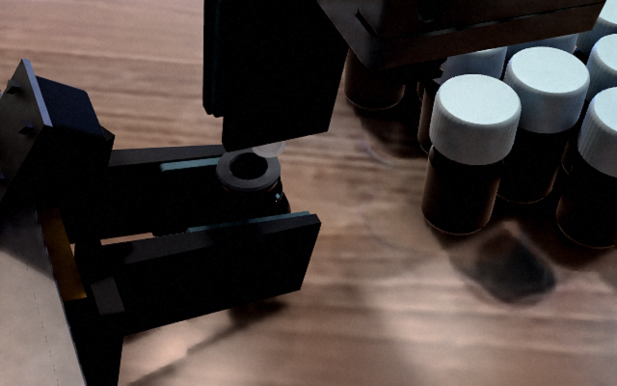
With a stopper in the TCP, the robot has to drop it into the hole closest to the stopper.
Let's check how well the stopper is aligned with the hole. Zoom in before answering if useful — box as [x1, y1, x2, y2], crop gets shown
[210, 90, 330, 210]
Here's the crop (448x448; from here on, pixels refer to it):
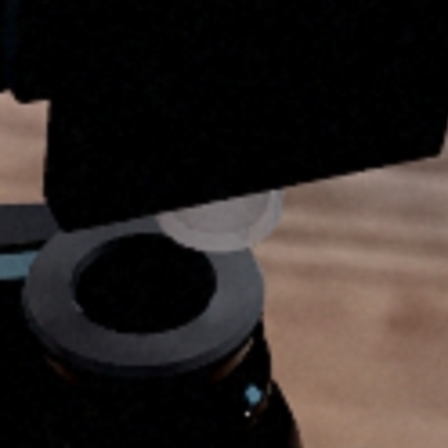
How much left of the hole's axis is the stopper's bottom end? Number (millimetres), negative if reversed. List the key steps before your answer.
Bottom at [217, 207], hole at [143, 283]
Gap along the axis ≈ 6.0 mm
Pushed straight in, it lands at [219, 263]
Its miss has a component of 76.2 px right
Scale that way ≈ 12.68 px/mm
Offset = 76.2 / 12.68 = 6.0 mm
Answer: -6.0
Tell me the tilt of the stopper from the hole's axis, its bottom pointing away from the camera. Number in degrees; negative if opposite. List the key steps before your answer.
If it were straight, the stopper would be seen about 47° from end-on
It's seen about 45° from end-on
Its back end leans 47 - 45 = 2° toward the camera, so its bottom points away from the camera
Answer: 2
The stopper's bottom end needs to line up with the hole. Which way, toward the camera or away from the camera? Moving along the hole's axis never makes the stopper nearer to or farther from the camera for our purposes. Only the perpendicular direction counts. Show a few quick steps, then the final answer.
Bottom at [217, 207], hole at [143, 283]
Gap along the axis ≈ 6.0 mm
Pushed straight in, it lands at [219, 263]
Its miss has a component of 17.2 px away from the camera
Scale that way ≈ 8.72 px/mm
Offset = 17.2 / 8.72 = 2.0 mm
Answer: Toward
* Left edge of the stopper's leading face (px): [152, 208]
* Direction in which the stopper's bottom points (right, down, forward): [-0.06, 0.66, 0.75]
